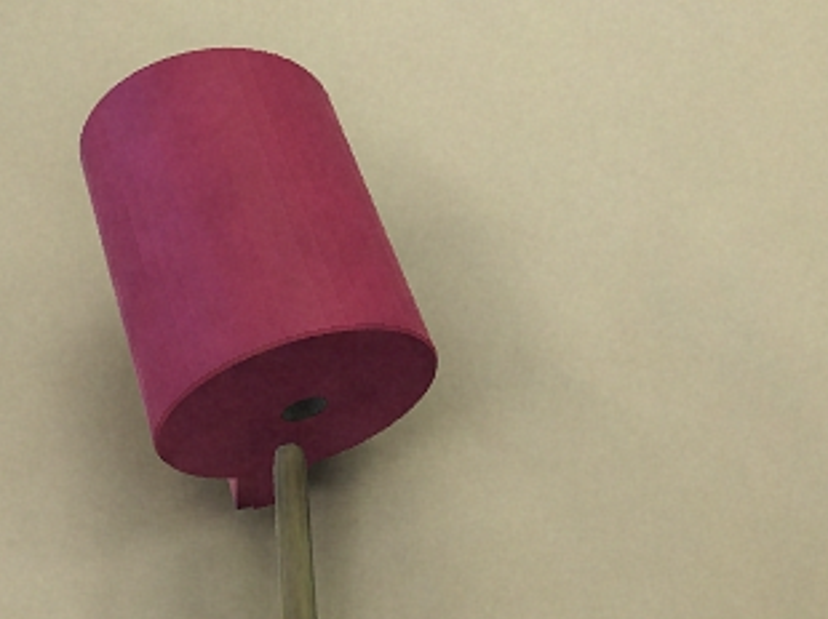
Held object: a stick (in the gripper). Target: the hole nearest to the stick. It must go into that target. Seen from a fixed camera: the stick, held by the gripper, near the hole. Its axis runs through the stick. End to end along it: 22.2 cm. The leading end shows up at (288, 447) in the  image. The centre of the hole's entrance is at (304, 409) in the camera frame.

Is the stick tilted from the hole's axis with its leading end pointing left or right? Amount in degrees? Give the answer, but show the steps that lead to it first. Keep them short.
Leading end at (288, 447)
10 mm back along its center line: (292, 513)
If it were straight, that would be at (308, 508)
The difference has a component of 16.9 px left
At about 7.39 px/mm, that's 16.9 / 7.39 = 2.3 mm
Its rear end leans asin(2.3 / 10) = 13° that way, so its leading end points right
Final answer: right, 13°
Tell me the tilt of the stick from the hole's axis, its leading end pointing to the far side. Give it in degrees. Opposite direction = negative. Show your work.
Leading end at (288, 447)
10 mm back along its center line: (292, 513)
If it were straight, that would be at (308, 508)
The difference has a component of 0.6 px to the far side
At about 2.45 px/mm, that's 0.6 / 2.45 = 0.2 mm
Its rear end leans asin(0.2 / 10) = 1° that way, so its leading end points to the near side
Final answer: -1
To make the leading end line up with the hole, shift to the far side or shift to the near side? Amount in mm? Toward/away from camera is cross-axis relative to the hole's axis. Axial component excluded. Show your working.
Leading end at (288, 447), hole at (304, 409)
Gap along the axis ≈ 2.4 mm
Pushed straight in, it lands at (284, 433)
Its miss has a component of 15.8 px to the far side
Scale that way ≈ 2.9 px/mm
Offset = 15.8 / 2.9 = 5.4 mm
Final answer: near side, 5.4 mm
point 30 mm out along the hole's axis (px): (371, 606)
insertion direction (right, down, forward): [-0.40, -0.81, 0.43]
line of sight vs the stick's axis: 69°
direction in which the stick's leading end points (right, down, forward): [-0.18, -0.87, 0.46]
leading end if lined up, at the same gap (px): (309, 423)
